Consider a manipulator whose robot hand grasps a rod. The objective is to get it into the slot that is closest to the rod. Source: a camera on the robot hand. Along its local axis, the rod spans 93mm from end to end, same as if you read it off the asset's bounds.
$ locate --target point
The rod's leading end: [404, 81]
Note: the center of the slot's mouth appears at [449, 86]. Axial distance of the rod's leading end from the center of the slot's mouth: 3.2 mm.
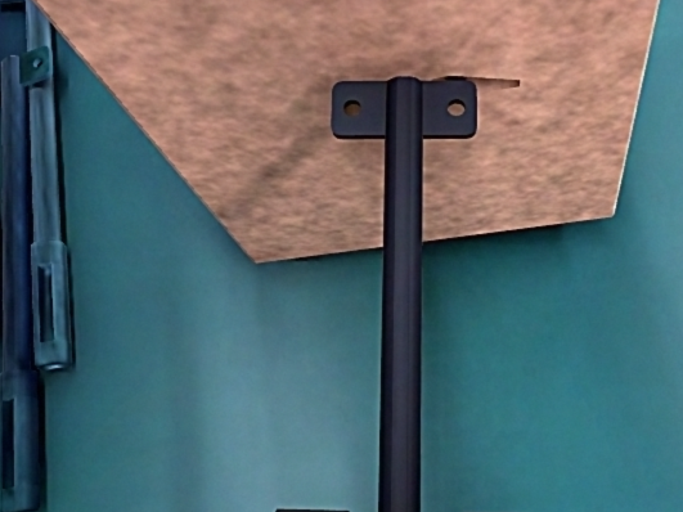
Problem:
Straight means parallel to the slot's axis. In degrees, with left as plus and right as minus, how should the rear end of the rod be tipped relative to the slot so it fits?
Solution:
-5°
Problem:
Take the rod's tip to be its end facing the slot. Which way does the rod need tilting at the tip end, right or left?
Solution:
Left
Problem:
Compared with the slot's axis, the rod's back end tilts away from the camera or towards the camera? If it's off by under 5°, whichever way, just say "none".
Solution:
away
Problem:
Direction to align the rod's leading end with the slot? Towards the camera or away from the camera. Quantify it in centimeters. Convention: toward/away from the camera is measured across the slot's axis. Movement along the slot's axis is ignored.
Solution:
0.60 cm away
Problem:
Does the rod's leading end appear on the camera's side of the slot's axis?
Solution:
yes
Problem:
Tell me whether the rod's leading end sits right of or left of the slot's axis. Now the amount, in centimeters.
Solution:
0.58 cm left
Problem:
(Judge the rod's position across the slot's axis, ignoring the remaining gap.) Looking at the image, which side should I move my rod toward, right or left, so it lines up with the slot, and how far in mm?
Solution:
Right, 5.8 mm
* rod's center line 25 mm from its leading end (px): [402, 274]
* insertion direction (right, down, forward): [-0.08, -0.93, 0.36]
